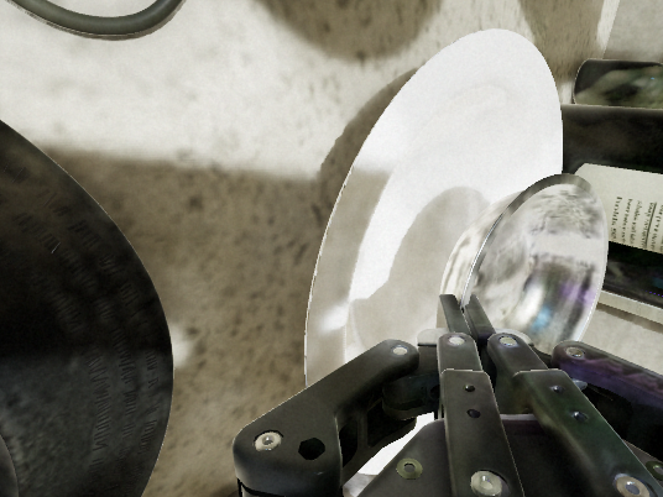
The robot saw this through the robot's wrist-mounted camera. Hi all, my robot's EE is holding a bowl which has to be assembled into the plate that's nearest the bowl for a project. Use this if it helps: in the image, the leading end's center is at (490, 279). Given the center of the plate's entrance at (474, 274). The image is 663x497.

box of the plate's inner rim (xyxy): [339, 70, 552, 445]
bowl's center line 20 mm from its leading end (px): (522, 290)
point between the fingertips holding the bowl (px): (455, 314)
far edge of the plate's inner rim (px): (527, 292)
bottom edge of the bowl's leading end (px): (466, 343)
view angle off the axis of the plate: 66 degrees
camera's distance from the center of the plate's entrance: 22.3 cm
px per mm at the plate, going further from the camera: 0.8
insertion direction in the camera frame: [-0.75, -0.30, 0.59]
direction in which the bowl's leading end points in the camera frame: [-0.58, -0.26, 0.77]
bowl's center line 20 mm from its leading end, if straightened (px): (526, 291)
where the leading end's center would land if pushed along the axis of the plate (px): (475, 273)

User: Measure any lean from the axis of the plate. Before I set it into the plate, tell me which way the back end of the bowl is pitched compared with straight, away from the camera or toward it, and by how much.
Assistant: Toward the camera by 14°

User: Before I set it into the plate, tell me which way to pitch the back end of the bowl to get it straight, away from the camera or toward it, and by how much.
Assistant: Away from the camera by 14°

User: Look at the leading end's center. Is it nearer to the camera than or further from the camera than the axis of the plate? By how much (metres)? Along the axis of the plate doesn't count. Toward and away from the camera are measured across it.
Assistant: 0.001 m further
